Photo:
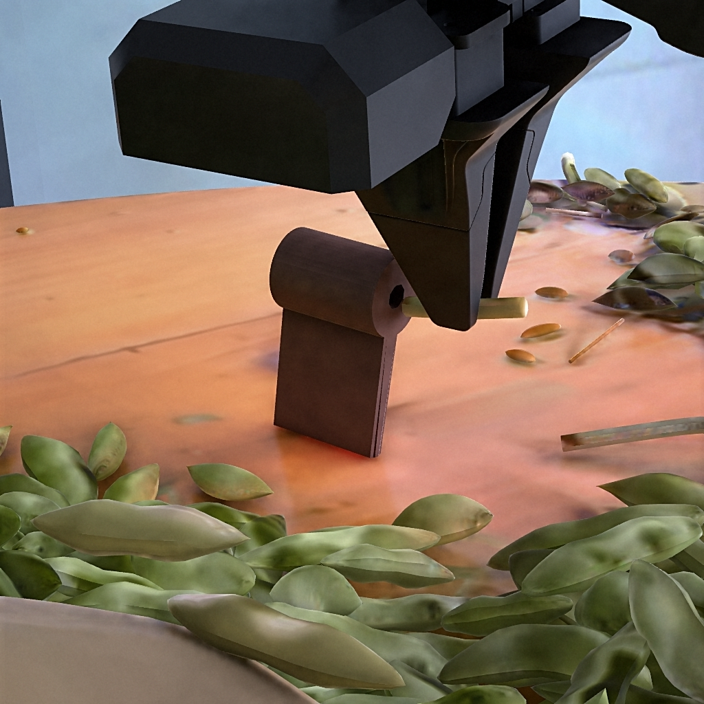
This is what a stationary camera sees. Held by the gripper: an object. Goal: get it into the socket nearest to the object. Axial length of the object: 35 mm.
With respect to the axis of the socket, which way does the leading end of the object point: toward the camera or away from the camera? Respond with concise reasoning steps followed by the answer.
If it were straight, the object would be seen about 59° from end-on
It's seen about 56° from end-on
Its tail end leans 59 - 56 = 3° toward the camera, so its leading end points away from the camera
=> Away
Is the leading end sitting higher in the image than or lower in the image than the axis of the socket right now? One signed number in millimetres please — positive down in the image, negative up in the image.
1.7
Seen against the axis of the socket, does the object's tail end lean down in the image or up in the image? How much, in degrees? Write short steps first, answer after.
Leading end at [407, 306]
30 mm back along its center line: [507, 307]
If it were straight, that would be at [506, 335]
The difference has a component of 26.9 px up in the image
At about 4.02 px/mm, that's 26.9 / 4.02 = 6.7 mm
Its tail end leans asin(6.7 / 30) = 13° that way, so its leading end points down in the image
=> Up, 13°
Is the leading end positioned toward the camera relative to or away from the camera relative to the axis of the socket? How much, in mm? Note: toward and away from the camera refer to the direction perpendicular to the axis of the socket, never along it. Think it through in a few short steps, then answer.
Leading end at [407, 306], socket at [396, 296]
Gap along the axis ≈ 1.7 mm
Pushed straight in, it lands at [401, 305]
Its miss has a component of 7.2 px away from the camera
Scale that way ≈ 2.0 px/mm
Offset = 7.2 / 2.0 = 3.6 mm
=> Away, 3.6 mm
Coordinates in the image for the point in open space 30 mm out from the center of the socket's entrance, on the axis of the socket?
[496, 324]
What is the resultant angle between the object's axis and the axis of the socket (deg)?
13°
